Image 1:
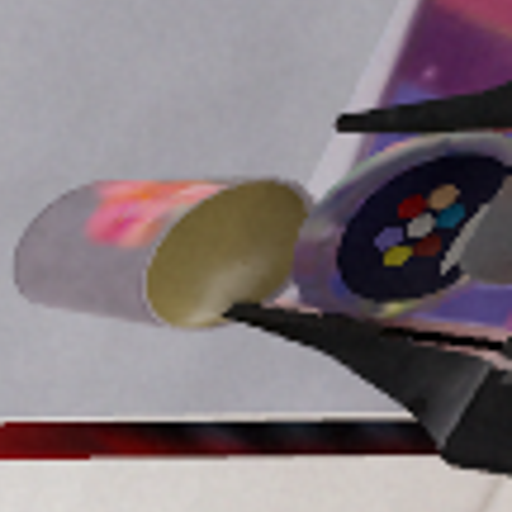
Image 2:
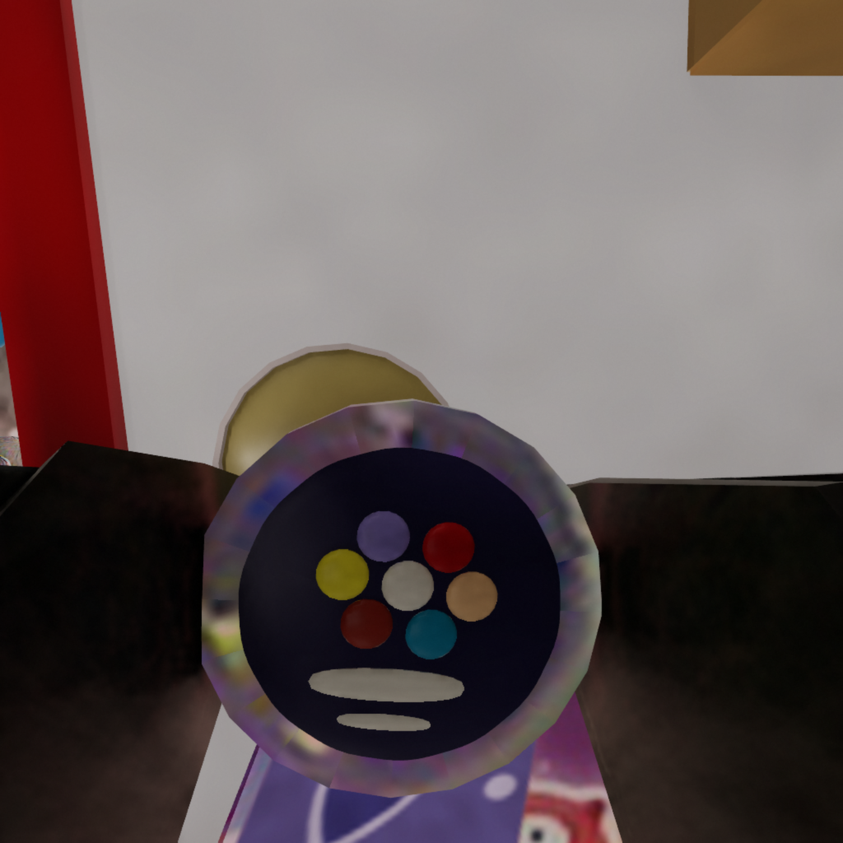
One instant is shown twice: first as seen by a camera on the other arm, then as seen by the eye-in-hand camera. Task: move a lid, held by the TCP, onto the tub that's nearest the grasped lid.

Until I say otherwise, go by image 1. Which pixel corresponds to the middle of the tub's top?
(230, 256)
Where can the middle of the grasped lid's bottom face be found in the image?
(402, 228)
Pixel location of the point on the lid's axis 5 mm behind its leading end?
(425, 229)
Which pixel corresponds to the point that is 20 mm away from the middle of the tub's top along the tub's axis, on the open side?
(309, 262)
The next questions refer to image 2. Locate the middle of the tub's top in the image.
(341, 469)
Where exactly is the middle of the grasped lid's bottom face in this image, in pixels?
(401, 589)
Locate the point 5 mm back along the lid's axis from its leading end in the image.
(402, 606)
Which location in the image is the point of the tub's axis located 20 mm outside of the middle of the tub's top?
(328, 501)
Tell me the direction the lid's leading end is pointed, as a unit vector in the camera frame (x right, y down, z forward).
[-0.06, -0.09, 0.99]
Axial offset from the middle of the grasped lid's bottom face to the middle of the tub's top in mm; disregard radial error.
28.1 mm
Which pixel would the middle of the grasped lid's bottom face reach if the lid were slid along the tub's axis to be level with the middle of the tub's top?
(397, 520)
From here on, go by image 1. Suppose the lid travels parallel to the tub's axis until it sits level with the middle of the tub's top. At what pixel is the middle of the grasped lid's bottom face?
(282, 222)
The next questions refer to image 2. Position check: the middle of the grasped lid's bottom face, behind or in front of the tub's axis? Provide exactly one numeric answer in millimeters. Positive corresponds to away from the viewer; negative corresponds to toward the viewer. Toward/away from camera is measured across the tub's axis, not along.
7.7
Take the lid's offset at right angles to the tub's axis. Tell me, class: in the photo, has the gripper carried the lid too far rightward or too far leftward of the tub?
It has carried it too far rightward.
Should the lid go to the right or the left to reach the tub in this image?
The left
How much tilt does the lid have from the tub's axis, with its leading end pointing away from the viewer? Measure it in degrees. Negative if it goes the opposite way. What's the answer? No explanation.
2
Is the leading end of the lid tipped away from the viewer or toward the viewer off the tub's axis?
away
